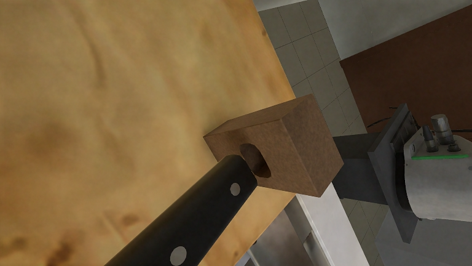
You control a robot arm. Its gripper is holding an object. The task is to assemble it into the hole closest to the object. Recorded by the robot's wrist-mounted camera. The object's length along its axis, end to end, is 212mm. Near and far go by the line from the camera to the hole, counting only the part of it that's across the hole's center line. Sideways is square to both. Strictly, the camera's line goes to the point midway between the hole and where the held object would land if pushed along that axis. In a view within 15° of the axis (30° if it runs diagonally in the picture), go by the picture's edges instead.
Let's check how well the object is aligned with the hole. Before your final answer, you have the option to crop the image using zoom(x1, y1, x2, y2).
zoom(100, 56, 310, 266)
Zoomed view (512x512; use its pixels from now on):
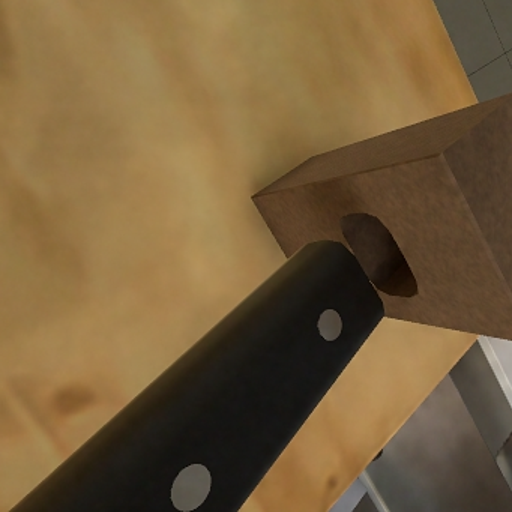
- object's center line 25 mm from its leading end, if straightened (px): (269, 344)
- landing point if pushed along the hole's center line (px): (376, 250)
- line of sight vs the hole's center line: 60 degrees
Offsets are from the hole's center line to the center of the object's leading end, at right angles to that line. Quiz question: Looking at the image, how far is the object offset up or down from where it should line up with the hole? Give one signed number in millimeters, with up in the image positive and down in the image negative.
+1.4 mm
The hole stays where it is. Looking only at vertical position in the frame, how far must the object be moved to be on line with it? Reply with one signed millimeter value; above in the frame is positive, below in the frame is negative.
-1.4 mm
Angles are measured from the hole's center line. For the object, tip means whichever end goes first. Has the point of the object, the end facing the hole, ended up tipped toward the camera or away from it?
Away from it
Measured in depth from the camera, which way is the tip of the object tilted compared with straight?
Away from the camera
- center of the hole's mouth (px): (377, 255)
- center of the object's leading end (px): (341, 280)
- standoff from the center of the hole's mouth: 14.3 mm
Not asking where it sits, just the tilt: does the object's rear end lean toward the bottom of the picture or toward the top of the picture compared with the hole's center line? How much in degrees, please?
5 degrees down
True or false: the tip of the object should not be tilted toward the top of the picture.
True
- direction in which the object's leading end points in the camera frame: [0.55, -0.47, 0.69]
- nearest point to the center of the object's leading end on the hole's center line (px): (342, 286)
